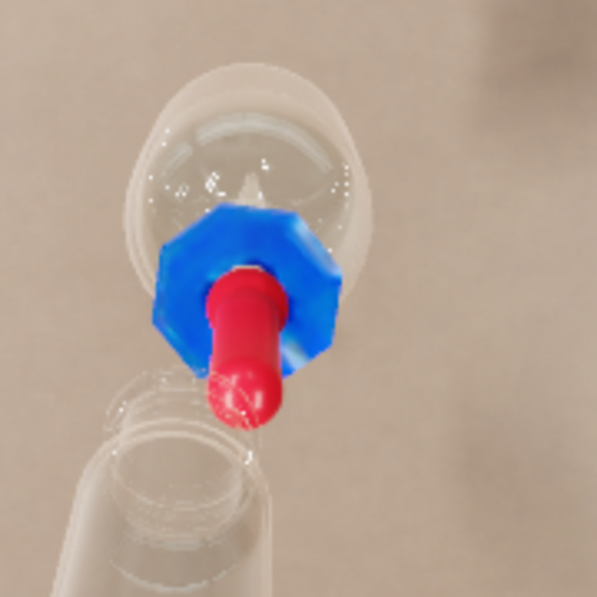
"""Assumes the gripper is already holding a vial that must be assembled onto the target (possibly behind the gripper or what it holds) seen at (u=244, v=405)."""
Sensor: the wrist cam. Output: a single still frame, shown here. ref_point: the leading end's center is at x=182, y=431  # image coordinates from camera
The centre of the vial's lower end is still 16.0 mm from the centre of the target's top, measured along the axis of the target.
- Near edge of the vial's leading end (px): x=187, y=363
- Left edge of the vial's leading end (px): x=105, y=425
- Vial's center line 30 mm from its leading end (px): x=166, y=562
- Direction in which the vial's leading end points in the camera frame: [0.03, -0.32, 0.95]
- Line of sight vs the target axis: 26 degrees
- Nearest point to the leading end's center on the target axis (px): x=243, y=453
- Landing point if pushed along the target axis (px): x=188, y=385
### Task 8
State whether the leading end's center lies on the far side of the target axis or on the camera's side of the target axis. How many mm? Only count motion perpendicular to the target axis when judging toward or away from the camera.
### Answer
Camera's side, 2.7 mm
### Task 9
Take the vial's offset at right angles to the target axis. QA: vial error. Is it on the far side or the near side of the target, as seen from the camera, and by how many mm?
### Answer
Near side, 2.7 mm
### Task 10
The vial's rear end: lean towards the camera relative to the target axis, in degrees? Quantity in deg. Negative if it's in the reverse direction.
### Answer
-6
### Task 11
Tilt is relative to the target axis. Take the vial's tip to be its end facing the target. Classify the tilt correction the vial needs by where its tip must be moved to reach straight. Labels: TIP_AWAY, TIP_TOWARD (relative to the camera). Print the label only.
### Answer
TIP_AWAY
